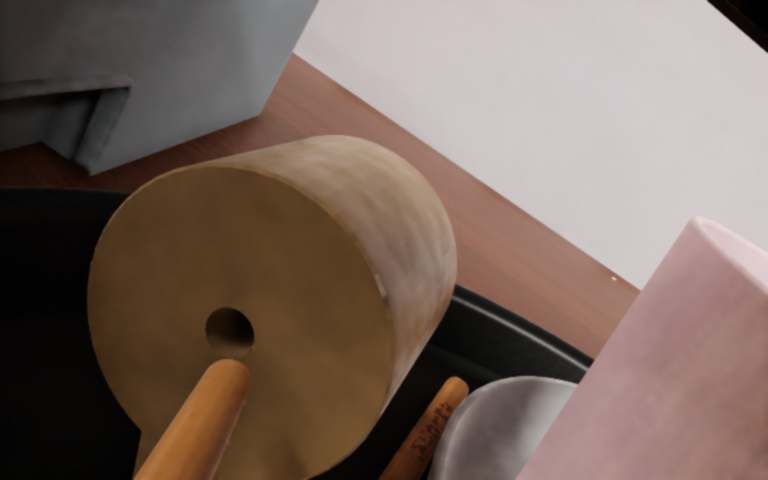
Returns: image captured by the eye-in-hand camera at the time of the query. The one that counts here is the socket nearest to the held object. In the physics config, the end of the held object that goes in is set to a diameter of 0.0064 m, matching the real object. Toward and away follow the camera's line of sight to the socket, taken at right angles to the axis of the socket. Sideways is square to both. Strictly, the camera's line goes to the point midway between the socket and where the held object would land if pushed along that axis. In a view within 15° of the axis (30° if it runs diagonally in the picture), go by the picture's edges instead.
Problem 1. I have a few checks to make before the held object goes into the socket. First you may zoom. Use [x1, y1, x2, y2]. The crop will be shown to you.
[0, 100, 380, 480]
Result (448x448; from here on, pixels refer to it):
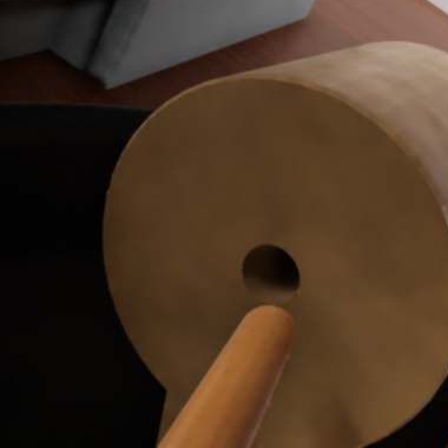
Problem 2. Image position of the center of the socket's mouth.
(270, 275)
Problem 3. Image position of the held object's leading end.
(271, 326)
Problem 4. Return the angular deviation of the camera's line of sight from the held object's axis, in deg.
27
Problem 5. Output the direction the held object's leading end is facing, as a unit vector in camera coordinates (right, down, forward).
[0.01, -0.22, 0.97]
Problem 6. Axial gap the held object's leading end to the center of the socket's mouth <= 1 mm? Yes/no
no
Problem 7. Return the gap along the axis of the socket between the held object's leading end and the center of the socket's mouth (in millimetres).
11.1
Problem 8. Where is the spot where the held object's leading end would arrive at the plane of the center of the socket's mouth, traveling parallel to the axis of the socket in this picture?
(318, 287)
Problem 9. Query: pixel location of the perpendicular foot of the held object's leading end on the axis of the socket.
(218, 311)
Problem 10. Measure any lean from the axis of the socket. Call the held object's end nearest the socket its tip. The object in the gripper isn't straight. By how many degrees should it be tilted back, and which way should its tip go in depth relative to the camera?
12°, tip toward the camera
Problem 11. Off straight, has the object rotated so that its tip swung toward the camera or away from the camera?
Away from the camera
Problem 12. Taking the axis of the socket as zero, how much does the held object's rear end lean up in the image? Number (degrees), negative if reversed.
-10
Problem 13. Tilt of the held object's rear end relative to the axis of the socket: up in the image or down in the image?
down
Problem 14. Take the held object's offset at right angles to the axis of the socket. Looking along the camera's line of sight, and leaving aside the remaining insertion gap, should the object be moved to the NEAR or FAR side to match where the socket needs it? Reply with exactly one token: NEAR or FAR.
FAR
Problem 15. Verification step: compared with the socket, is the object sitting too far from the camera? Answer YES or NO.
NO
